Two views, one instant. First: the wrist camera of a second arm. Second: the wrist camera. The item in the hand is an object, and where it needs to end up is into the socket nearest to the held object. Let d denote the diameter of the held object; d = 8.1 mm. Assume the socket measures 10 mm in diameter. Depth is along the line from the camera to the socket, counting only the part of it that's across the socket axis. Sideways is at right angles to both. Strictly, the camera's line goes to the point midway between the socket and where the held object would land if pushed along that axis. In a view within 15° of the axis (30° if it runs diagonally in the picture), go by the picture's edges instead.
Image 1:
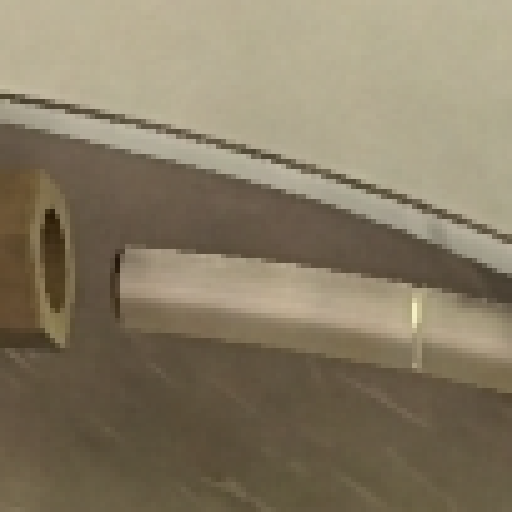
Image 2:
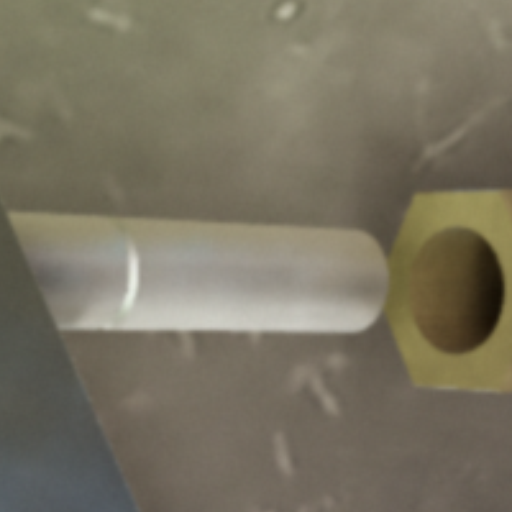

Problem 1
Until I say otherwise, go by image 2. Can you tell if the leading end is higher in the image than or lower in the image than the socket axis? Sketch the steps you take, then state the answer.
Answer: Leading end at [359, 281], socket at [455, 290]
Gap along the axis ≈ 4.2 mm
Pushed straight in, it lands at [397, 280]
Its miss has a component of 10.3 px up in the image
Scale that way ≈ 12.69 px/mm
Offset = 10.3 / 12.69 = 0.8 mm
So: higher
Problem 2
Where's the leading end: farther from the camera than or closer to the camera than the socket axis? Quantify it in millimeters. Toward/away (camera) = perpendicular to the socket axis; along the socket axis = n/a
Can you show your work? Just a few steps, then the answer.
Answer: Image 2: leading end at [359, 281], socket at [455, 290]
Image 1: leading end at [118, 287], socket at [54, 260]
Let g be the gap along the axis, d the offset away from image 2's camera, and s the offset downward in image 2
s ≈ -0.8 mm
In image 2 it looks 7.4 mm out along the axis: 0.68 g + 0.73 d = 7.4
In image 1 it looks 5.3 mm out along the axis: 0.98 g + 0.2 d + 0.05 s = 5.3
Solving: g = 4.2 mm, d = 6.2 mm
So: farther, 6.2 mm
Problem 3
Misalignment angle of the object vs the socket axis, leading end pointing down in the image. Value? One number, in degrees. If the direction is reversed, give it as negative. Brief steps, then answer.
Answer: Leading end at [359, 281]
20 mm back along its center line: [158, 275]
If it were straight, that would be at [161, 283]
The difference has a component of 7.9 px up in the image
At about 13.78 px/mm, that's 7.9 / 13.78 = 0.6 mm
Its rear end leans asin(0.6 / 20) = 2° that way, so its leading end points down in the image
So: 2
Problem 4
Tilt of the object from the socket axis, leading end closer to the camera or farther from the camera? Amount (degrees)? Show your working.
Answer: If it were straight, the object would be seen about 46° from end-on
It's seen about 47° from end-on
Its rear end leans 47 - 46 = 1° farther from the camera, so its leading end points closer to the camera
So: closer, 1 degree
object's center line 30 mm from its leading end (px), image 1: [470, 340]
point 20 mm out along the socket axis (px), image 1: [299, 278]
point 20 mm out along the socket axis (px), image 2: [262, 293]
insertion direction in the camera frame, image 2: [0.78, -0.03, 0.63]
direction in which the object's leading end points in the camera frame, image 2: [0.79, 0.00, 0.61]
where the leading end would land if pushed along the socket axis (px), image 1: [70, 284]
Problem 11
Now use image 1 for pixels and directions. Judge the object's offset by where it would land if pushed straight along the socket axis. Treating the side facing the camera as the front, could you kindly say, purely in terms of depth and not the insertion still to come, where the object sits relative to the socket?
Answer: Behind it
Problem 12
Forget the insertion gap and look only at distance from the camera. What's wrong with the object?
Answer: Too far from the camera.
